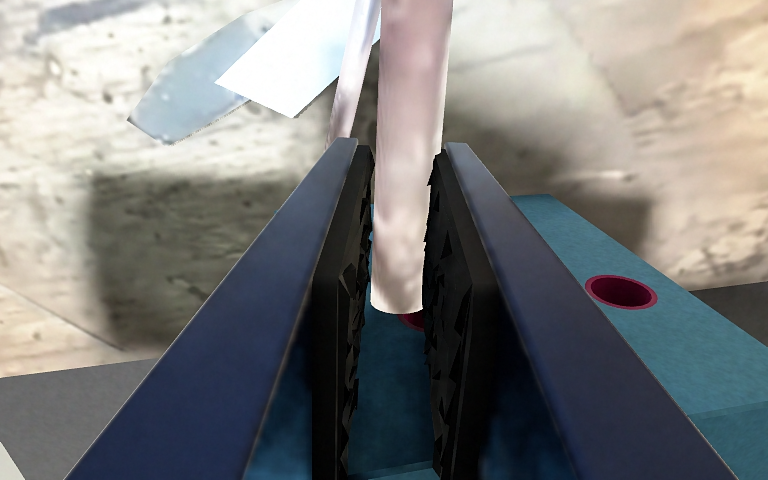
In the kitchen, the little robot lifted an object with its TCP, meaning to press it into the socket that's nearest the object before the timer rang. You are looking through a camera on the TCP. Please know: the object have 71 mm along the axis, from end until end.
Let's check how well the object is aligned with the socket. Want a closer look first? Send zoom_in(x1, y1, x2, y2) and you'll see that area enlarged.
zoom_in(240, 60, 580, 400)
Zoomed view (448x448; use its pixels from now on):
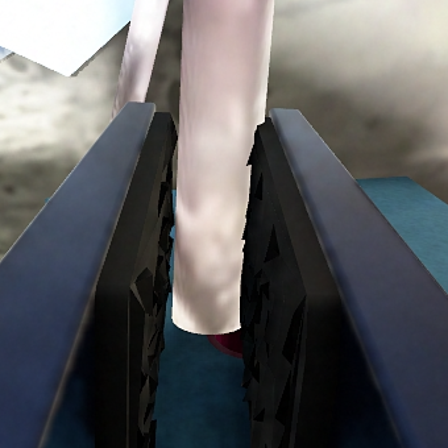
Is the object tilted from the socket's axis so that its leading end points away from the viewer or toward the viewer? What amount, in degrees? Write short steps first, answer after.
Leading end at [210, 317]
30 mm back along its center line: [223, 94]
If it were straight, that would be at [222, 98]
The difference has a component of 4.9 px away from the viewer
At about 2.19 px/mm, that's 4.9 / 2.19 = 2.2 mm
Its tail end leans asin(2.2 / 30) = 4° that way, so its leading end points toward the viewer
Answer: Toward, 4°
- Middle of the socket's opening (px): [256, 332]
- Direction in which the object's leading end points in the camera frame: [-0.04, 0.93, 0.37]
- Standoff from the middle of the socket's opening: 2.4 mm
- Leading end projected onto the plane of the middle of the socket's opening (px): [209, 332]
